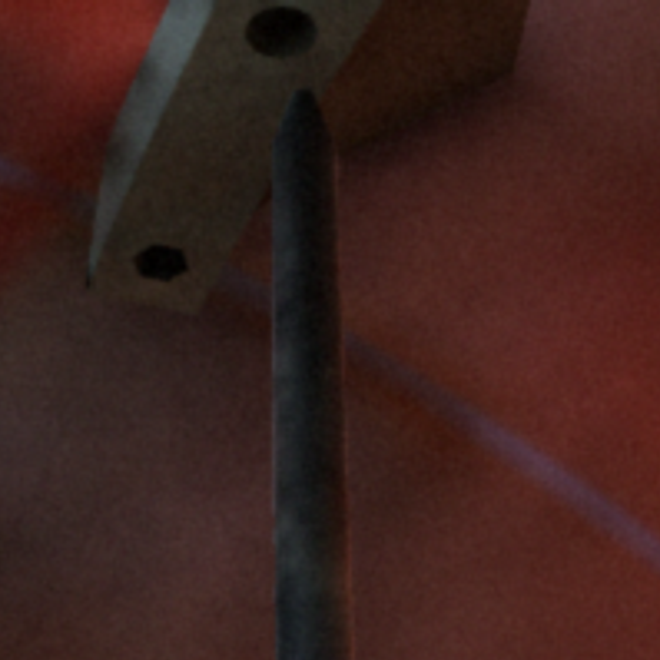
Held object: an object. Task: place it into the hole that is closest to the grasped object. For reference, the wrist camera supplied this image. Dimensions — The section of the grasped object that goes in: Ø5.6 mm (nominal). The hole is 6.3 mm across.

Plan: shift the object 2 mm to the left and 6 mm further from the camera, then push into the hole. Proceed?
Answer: Not yet. That move goes the wrong way. Tilt the object's rear end 8° nearer to the camera, pivoting on its leading end. Move the object 2 mm to the left and 6 mm nearer to the camera. Then guide it straight in.
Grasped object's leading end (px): (303, 95)
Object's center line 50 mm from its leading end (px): (302, 523)
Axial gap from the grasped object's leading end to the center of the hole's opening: 3 mm
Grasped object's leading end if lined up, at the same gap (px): (280, 48)
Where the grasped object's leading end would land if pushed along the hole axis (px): (303, 79)
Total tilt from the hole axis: 8°
